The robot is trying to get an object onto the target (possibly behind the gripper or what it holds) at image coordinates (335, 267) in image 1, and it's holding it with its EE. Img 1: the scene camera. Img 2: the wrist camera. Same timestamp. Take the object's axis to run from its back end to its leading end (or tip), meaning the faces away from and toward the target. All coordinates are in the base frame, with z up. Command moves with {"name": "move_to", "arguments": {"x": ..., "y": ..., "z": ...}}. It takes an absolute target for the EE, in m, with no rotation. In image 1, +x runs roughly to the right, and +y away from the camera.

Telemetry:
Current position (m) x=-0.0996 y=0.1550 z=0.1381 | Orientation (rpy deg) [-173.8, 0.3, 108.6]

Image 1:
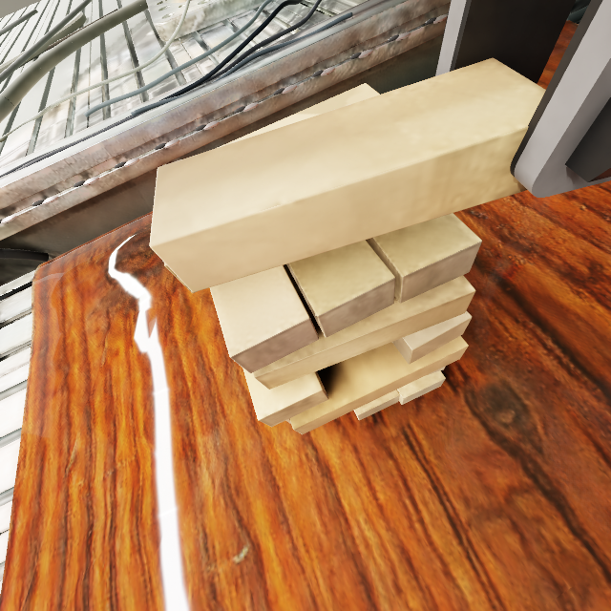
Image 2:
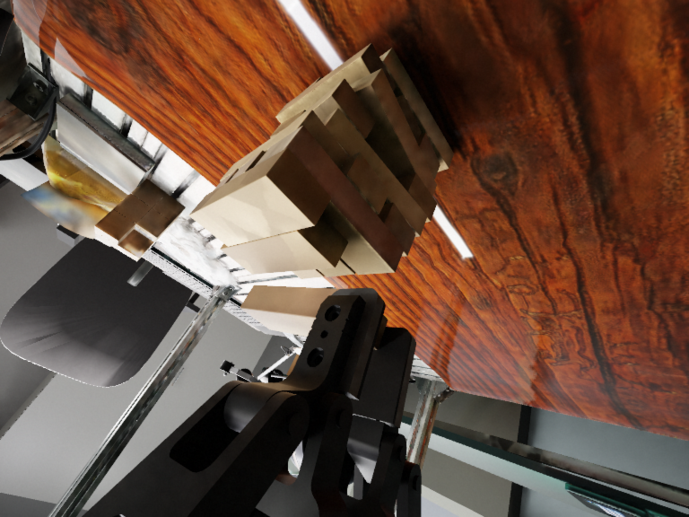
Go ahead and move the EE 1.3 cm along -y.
{"name": "move_to", "arguments": {"x": -0.0996, "y": 0.1420, "z": 0.1381}}
